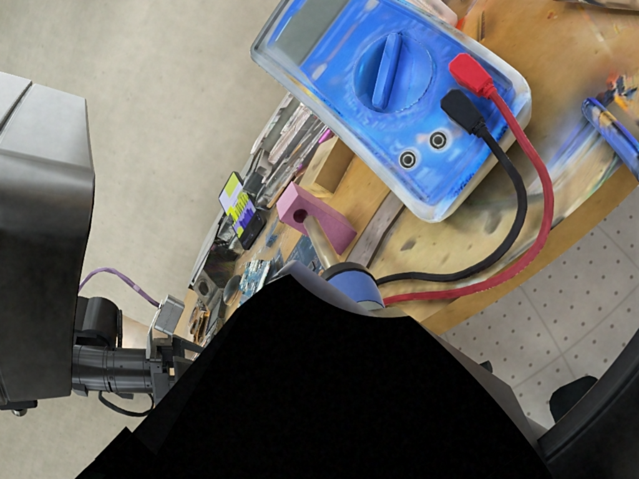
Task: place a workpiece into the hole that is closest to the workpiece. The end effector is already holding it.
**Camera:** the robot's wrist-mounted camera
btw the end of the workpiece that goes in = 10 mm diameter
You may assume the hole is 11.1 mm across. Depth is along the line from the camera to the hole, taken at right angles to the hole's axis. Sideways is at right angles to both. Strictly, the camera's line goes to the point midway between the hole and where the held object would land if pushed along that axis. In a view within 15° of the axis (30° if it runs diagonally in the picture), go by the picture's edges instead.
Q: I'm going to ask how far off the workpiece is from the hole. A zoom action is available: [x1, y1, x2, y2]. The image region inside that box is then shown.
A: [240, 170, 340, 270]
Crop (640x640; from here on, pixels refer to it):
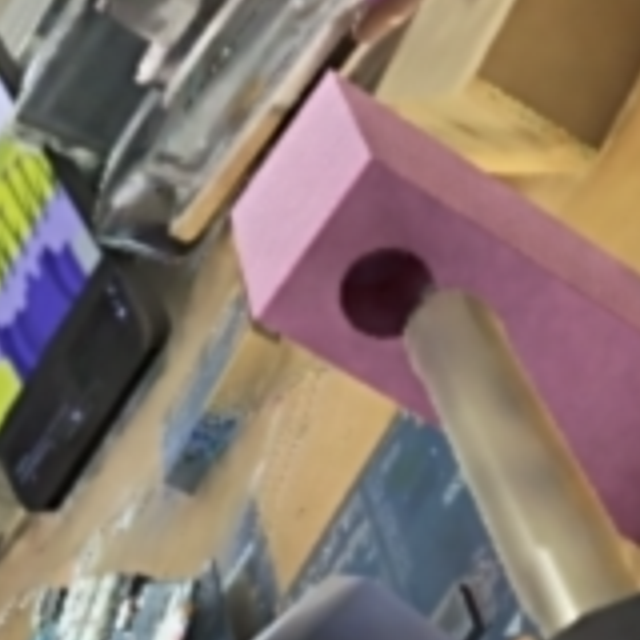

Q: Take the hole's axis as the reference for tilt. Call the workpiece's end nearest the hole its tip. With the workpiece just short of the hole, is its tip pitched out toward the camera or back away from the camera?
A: Back away from the camera

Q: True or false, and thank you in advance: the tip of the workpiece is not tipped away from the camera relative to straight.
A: False

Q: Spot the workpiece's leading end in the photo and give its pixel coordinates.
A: (427, 286)

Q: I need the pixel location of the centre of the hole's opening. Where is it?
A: (387, 293)

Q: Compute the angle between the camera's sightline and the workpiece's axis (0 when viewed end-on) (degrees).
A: 20°

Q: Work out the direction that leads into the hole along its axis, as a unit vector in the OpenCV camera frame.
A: [-0.20, -0.42, 0.88]

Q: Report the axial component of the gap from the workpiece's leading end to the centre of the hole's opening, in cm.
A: 0.3 cm

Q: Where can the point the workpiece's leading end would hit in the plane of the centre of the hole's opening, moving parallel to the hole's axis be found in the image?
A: (423, 278)
